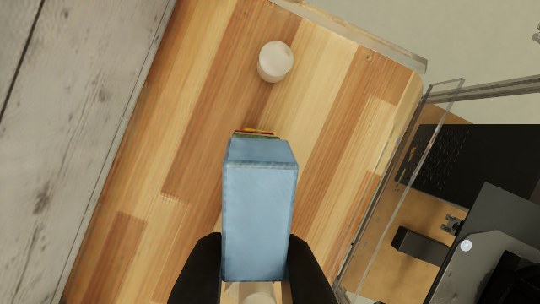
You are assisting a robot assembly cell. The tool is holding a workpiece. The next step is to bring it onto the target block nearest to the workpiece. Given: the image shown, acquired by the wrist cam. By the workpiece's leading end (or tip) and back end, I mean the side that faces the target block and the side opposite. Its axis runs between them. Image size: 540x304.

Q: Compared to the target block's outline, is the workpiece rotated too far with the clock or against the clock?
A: against

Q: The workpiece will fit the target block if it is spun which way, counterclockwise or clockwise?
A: clockwise

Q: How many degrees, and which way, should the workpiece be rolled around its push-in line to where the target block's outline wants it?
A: 2° clockwise.

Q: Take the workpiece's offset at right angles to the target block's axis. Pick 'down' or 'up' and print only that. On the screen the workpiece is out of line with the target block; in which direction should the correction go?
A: down

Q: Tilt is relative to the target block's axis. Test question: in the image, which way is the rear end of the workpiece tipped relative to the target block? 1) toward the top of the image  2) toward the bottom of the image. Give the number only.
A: 2

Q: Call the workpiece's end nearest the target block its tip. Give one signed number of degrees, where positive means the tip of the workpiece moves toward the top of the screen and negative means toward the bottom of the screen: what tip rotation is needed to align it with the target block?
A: -16

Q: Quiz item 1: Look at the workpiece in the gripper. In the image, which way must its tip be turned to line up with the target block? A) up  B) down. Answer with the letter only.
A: B
